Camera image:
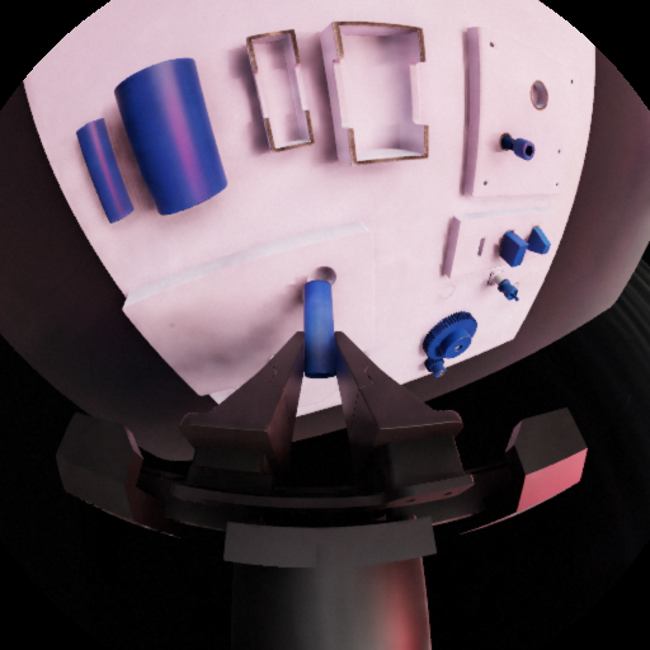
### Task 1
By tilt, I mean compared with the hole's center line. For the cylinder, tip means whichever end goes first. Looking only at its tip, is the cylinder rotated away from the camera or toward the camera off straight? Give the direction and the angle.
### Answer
Toward the camera, 18°
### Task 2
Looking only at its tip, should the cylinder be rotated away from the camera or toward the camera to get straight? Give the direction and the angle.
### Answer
Away from the camera, 18°
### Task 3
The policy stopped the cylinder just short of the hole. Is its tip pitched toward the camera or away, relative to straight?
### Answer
Its tip is pitched toward the camera.
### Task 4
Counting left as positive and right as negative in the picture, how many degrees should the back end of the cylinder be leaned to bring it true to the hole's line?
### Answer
-17°
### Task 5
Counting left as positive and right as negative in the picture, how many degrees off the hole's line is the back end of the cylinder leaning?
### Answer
17°
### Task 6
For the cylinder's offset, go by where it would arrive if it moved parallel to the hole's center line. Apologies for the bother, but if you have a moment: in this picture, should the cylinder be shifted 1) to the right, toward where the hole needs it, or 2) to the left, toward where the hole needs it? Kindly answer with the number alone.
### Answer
1
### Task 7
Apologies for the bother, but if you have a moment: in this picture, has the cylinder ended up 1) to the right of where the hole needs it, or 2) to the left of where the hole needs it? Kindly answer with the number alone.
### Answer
2
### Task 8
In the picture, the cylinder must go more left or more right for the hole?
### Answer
More right
